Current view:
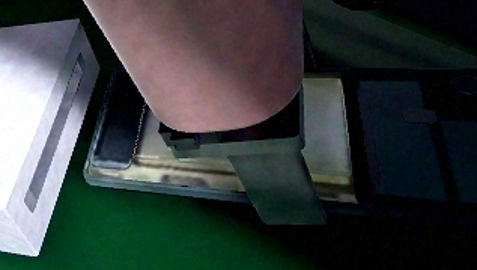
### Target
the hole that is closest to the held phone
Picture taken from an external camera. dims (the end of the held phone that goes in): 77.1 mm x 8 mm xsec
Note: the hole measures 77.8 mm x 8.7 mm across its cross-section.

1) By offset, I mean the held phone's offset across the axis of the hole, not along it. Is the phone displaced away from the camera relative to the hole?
Yes
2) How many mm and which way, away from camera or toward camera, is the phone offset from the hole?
41 mm away from the camera.
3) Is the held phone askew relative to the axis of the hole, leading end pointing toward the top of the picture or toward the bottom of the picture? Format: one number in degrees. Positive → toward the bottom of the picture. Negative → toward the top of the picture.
-3
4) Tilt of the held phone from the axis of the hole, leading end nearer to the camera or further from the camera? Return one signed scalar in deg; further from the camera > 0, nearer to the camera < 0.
-5
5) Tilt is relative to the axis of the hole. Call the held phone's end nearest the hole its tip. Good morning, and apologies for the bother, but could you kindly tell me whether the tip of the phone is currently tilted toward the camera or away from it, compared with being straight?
Toward
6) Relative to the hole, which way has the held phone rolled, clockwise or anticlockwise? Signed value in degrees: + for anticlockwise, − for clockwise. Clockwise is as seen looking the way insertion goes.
0
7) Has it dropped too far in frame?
No
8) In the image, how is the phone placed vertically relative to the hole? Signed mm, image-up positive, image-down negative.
+1 mm
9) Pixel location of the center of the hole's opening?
(58, 124)
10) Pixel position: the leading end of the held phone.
(99, 121)
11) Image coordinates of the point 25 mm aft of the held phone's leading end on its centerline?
(147, 124)
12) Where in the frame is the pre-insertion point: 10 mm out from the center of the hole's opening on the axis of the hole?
(78, 124)
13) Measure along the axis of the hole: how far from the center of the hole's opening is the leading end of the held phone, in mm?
4 mm
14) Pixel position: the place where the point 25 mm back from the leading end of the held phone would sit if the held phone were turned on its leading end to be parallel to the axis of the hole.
(146, 121)
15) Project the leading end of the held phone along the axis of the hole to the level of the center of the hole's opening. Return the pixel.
(92, 121)
